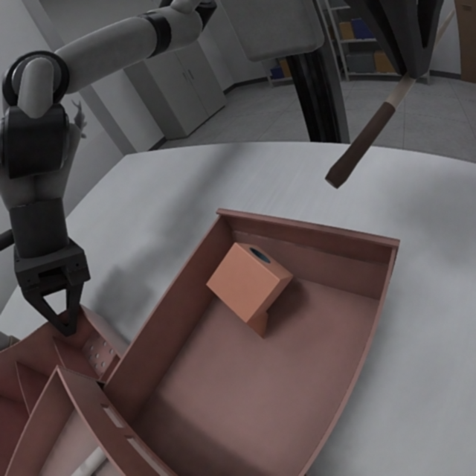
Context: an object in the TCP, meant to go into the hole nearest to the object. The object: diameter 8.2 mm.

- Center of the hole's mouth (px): (260, 255)
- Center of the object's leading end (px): (331, 183)
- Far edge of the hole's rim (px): (261, 253)
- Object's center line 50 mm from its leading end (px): (393, 100)
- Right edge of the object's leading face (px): (337, 189)
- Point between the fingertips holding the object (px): (412, 74)
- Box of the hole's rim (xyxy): [251, 248, 268, 261]
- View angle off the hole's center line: 78 degrees
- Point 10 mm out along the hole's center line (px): (273, 236)
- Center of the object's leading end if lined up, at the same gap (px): (315, 175)
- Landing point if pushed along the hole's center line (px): (272, 266)
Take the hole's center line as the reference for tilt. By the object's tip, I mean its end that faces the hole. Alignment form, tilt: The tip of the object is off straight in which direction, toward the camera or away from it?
The tip is off straight by 4° away from the camera.
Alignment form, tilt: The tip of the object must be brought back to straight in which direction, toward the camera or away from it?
The tip must be brought back 4° toward the camera.
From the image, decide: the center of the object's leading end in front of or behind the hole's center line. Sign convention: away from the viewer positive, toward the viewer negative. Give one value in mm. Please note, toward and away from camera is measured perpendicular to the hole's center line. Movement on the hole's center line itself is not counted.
-3.7
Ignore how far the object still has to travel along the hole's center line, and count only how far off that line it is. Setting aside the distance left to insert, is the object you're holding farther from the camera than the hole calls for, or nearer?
Nearer
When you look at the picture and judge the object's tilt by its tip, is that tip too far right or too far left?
The tip is too far left.
